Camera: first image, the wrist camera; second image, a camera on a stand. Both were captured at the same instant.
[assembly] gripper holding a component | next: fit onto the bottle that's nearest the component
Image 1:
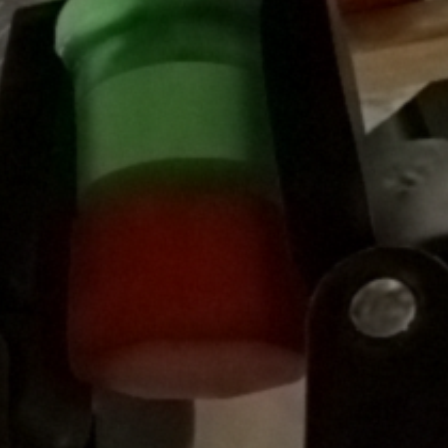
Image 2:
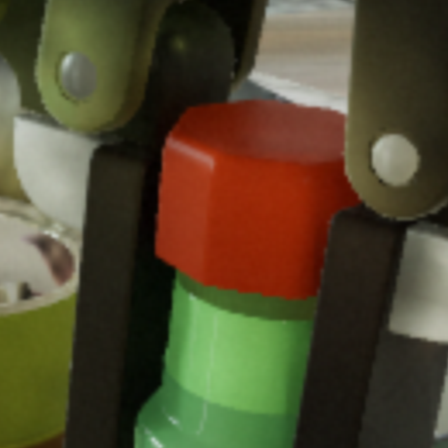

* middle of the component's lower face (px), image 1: [191, 245]
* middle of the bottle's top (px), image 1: [188, 209]
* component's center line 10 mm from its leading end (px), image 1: [194, 338]
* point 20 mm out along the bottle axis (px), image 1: [197, 402]
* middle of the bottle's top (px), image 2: [276, 279]
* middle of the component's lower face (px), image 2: [268, 255]
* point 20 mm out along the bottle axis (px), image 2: [296, 95]
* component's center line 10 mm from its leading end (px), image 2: [277, 163]
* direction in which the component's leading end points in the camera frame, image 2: [-0.07, 0.85, 0.51]
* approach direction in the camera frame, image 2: [-0.07, 0.84, 0.53]
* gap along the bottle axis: 3.2 mm
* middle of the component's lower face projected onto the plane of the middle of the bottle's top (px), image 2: [265, 283]
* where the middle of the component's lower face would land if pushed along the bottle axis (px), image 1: [190, 217]
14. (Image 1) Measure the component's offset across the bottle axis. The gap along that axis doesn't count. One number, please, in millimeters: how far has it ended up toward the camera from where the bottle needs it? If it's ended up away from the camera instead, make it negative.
-1.8 mm
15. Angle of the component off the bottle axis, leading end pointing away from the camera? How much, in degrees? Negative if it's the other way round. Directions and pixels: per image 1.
0.7
